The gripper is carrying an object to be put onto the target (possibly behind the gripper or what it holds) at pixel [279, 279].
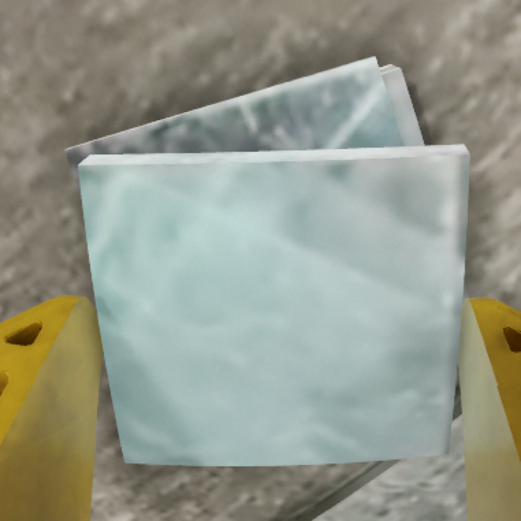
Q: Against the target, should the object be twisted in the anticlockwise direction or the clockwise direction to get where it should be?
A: anticlockwise
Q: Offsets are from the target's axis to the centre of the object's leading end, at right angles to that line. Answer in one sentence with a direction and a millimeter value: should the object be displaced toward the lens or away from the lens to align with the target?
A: It should be displaced 3.7 mm toward the lens.
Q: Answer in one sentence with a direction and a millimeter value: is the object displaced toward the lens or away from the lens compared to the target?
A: It is displaced 3.7 mm away from the lens.
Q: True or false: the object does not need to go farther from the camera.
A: True
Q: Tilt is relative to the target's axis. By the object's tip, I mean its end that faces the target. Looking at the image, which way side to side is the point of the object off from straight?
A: Right
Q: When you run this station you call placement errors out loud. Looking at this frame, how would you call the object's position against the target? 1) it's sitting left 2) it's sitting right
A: 1
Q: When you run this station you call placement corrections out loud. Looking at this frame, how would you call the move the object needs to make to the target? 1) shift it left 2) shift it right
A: 2
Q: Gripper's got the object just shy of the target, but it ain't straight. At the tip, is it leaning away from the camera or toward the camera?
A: Toward
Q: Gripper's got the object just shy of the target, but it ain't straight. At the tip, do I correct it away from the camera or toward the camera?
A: Away
